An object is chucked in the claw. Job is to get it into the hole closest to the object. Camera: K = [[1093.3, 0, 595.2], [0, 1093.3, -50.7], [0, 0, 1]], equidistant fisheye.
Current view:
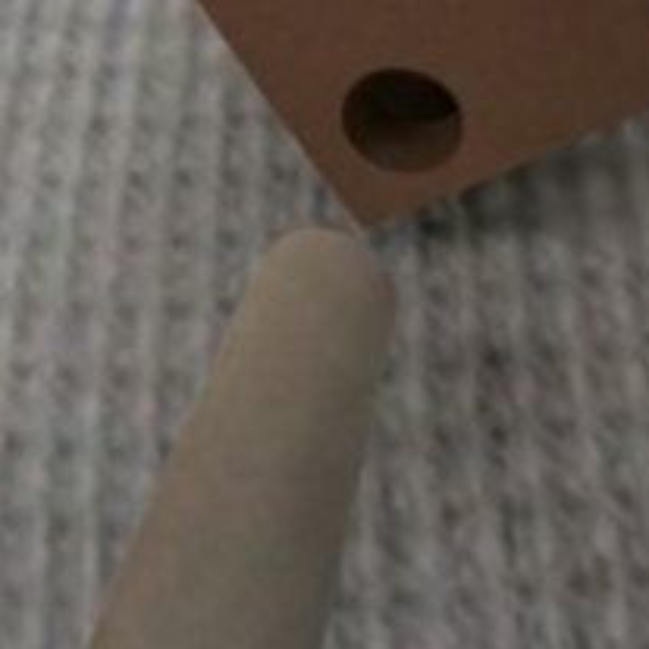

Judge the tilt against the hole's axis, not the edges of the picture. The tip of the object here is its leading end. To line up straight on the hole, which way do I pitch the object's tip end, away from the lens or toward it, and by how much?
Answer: Toward the lens, 8.9°
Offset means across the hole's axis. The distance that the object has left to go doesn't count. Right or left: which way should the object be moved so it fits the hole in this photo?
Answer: right
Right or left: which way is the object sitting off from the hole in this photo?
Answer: left
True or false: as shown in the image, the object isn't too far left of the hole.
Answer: False
